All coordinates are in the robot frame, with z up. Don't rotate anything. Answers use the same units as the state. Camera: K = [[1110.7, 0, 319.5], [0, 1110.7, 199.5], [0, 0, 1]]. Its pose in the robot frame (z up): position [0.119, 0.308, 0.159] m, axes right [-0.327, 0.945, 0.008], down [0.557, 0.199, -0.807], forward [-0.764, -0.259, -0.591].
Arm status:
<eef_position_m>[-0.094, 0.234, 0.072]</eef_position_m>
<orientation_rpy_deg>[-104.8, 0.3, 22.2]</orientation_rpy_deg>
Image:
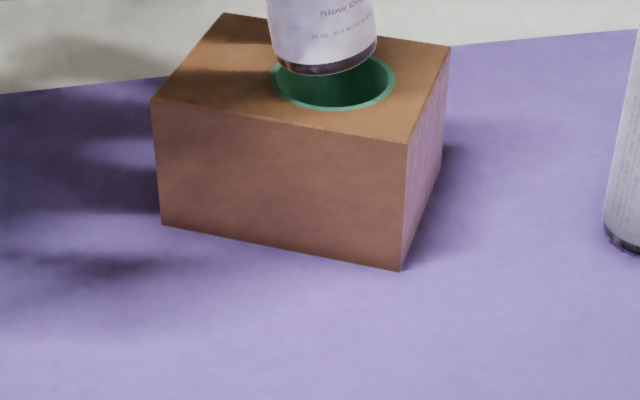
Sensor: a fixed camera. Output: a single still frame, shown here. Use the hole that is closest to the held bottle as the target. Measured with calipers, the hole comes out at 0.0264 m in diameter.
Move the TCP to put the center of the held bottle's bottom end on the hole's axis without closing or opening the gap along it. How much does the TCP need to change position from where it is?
[-0.003, 0.000, 0.000]
